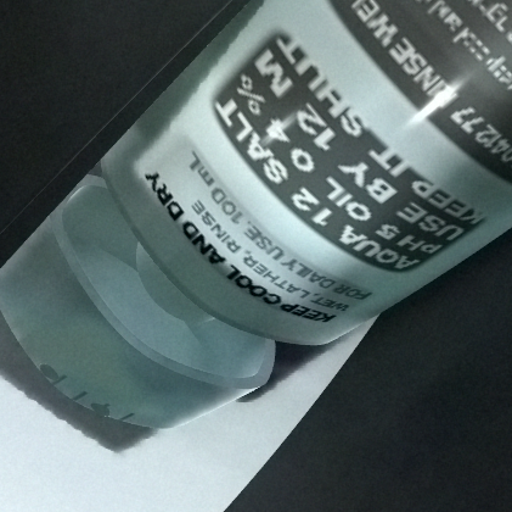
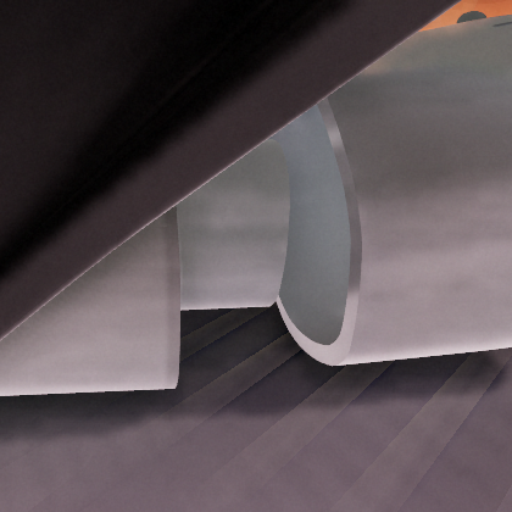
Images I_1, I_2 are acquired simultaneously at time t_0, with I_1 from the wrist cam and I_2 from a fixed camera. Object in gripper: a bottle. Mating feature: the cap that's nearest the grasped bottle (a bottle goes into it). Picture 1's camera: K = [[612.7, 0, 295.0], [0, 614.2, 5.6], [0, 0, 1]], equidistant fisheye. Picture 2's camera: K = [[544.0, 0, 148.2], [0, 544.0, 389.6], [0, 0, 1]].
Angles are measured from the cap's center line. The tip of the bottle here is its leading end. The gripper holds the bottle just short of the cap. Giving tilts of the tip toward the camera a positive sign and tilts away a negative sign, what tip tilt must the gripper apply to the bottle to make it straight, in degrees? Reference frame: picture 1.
+6°

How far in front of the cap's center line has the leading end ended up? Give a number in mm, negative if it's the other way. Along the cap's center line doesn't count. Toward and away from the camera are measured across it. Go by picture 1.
-2

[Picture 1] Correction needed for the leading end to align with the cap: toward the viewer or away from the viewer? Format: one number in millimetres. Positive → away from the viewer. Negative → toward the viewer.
-2

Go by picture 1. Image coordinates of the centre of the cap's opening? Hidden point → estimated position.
(168, 285)

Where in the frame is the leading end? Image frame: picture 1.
(183, 271)

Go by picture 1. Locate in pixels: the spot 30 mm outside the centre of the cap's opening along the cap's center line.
(303, 182)

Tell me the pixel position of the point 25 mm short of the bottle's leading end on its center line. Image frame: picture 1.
(286, 192)

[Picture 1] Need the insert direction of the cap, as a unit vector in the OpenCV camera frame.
[-0.69, 0.67, 0.27]

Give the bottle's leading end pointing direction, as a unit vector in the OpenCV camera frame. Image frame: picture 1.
[-0.65, 0.66, 0.37]

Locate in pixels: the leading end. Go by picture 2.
(267, 226)

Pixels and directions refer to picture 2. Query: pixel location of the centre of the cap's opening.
(289, 204)

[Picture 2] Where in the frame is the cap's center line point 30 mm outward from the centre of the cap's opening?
(22, 238)

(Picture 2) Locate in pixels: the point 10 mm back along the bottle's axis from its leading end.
(180, 229)

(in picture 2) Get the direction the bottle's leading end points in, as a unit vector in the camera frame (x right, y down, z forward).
[1.00, -0.05, 0.05]

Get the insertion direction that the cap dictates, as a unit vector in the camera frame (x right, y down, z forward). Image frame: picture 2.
[0.99, -0.12, -0.04]

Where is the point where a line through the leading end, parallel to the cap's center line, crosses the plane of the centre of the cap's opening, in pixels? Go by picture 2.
(287, 224)

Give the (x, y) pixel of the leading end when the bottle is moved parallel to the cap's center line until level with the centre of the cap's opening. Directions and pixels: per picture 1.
(175, 277)
